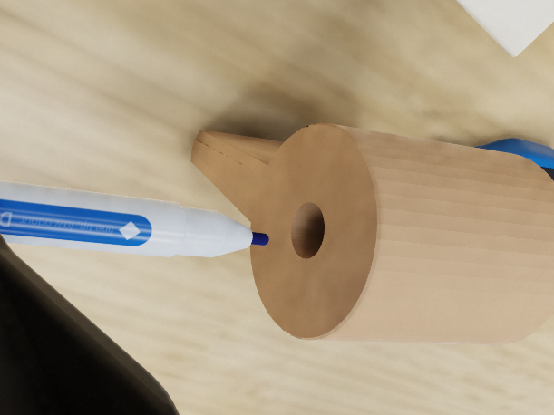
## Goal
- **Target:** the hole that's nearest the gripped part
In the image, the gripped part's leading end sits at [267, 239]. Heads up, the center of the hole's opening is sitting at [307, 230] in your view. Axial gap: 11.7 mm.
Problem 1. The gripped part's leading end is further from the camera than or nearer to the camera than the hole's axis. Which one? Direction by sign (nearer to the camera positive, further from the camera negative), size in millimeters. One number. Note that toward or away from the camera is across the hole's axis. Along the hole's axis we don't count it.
3
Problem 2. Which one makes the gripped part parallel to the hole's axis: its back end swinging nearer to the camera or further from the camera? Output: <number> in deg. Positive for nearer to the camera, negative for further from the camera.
-4
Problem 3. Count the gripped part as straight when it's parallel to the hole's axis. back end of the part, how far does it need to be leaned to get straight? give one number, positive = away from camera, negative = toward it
+4°
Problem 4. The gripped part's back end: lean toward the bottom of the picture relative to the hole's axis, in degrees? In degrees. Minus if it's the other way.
-1
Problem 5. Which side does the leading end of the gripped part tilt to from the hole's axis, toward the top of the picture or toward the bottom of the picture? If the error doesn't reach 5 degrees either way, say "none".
none
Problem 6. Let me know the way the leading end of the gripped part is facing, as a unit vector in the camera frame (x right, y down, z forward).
[0.83, 0.11, 0.54]
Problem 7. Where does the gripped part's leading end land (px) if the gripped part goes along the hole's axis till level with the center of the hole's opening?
[315, 244]
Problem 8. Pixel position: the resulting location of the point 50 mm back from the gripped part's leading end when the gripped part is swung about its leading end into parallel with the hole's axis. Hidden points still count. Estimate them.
[21, 218]
